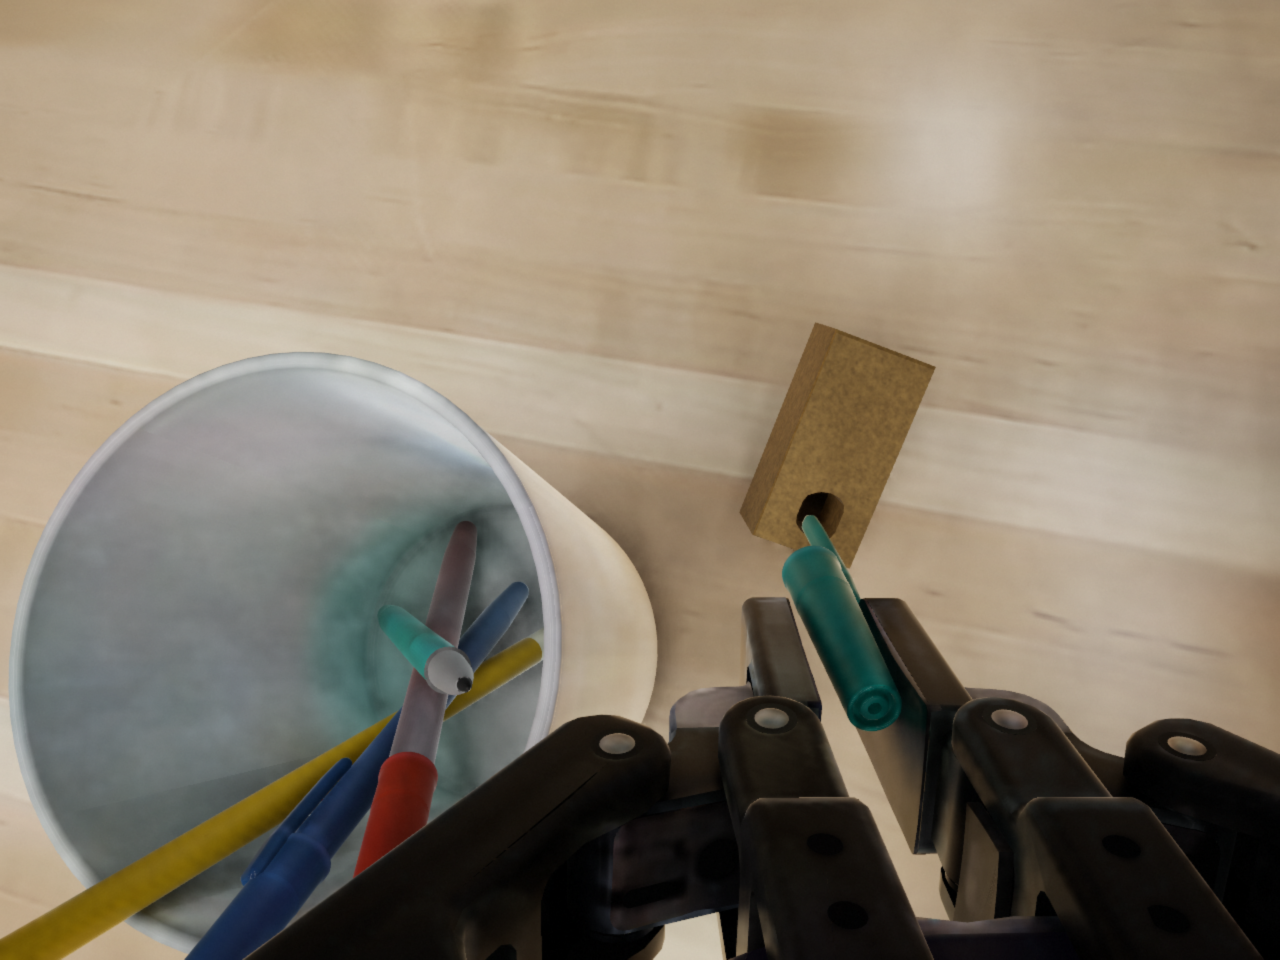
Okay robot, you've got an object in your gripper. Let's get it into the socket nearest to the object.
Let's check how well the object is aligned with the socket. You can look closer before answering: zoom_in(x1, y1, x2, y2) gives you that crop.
zoom_in(710, 430, 890, 610)
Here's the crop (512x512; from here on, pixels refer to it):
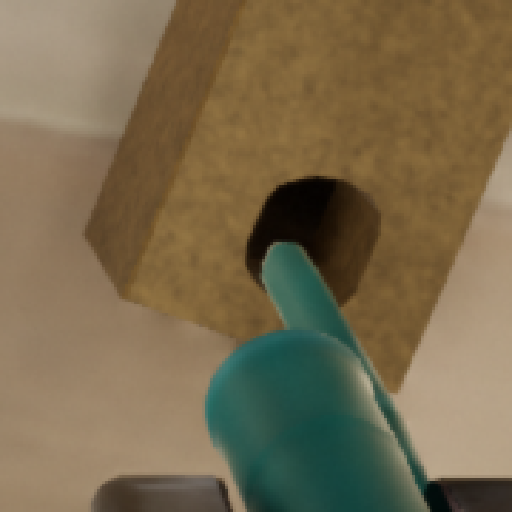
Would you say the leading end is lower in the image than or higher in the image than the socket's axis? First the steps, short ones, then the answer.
Leading end at [279, 258], socket at [312, 243]
Gap along the axis ≈ 12.8 mm
Pushed straight in, it lands at [241, 211]
Its miss has a component of 32.3 px up in the image
Scale that way ≈ 13.73 px/mm
Offset = 32.3 / 13.73 = 2.4 mm
=> higher
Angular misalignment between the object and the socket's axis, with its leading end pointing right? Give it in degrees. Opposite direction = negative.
-1
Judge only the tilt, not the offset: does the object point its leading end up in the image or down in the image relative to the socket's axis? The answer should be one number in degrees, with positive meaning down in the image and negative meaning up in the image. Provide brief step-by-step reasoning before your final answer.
Leading end at [279, 258]
30 mm back along its center line: [390, 484]
If it were straight, that would be at [390, 394]
The difference has a component of 94.0 px down in the image
At about 16.83 px/mm, that's 94.0 / 16.83 = 5.6 mm
Its rear end leans asin(5.6 / 30) = 11° that way, so its leading end points up in the image
=> -11
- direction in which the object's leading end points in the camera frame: [-0.06, -0.40, 0.92]
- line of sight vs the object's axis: 29°
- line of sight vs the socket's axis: 19°
